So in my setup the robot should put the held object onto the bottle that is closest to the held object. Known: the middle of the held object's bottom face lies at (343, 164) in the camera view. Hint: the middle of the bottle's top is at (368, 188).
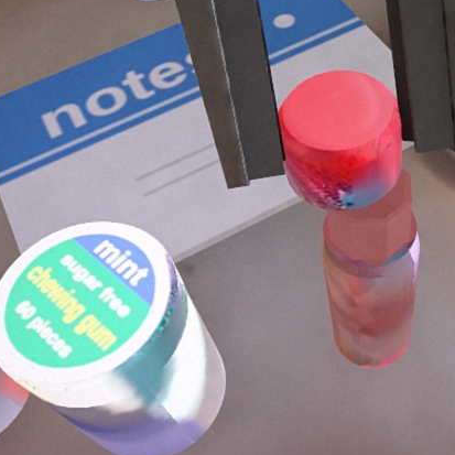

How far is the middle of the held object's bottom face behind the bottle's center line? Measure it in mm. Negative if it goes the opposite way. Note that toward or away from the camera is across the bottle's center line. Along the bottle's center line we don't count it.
+1
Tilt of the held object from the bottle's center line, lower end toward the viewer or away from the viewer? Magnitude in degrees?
0°
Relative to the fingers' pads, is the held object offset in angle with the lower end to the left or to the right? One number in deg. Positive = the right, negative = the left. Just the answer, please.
0
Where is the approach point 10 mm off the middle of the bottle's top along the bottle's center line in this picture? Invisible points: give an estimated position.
(367, 163)
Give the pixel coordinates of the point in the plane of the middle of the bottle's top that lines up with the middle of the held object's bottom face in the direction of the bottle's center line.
(345, 186)
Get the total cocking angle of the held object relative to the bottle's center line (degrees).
1°
